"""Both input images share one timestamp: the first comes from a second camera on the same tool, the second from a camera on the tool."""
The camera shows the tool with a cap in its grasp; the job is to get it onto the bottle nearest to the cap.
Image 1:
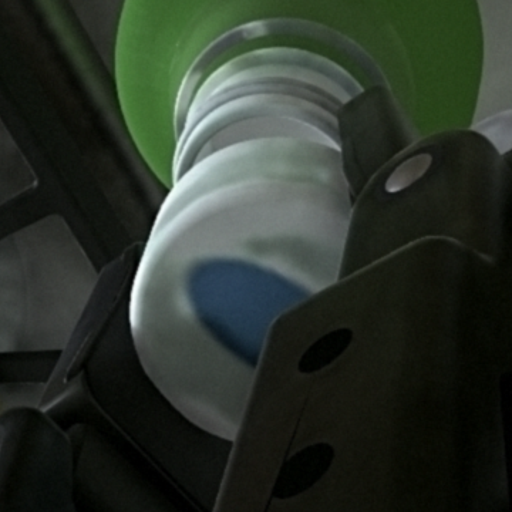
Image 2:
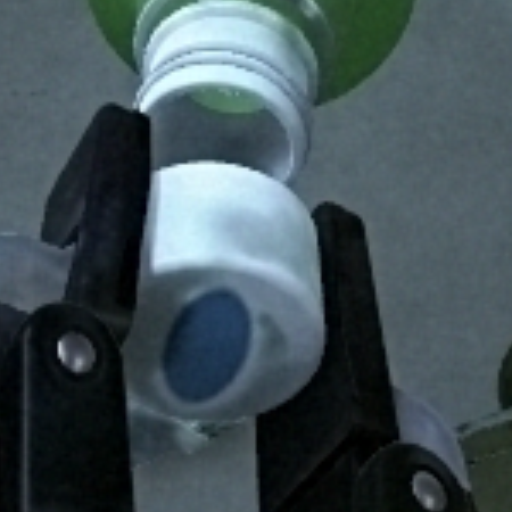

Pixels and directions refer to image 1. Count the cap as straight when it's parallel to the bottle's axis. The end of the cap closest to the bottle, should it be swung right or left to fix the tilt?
It should be swung right.

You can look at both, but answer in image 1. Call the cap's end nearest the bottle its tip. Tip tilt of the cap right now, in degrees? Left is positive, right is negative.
+2°

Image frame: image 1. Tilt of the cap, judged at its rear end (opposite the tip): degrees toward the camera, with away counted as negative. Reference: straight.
6°

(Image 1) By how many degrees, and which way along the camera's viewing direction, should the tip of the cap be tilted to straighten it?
6° toward the camera

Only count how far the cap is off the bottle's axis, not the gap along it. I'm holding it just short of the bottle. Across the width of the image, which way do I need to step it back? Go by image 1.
To the left.

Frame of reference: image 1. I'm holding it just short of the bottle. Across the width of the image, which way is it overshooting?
To the right.
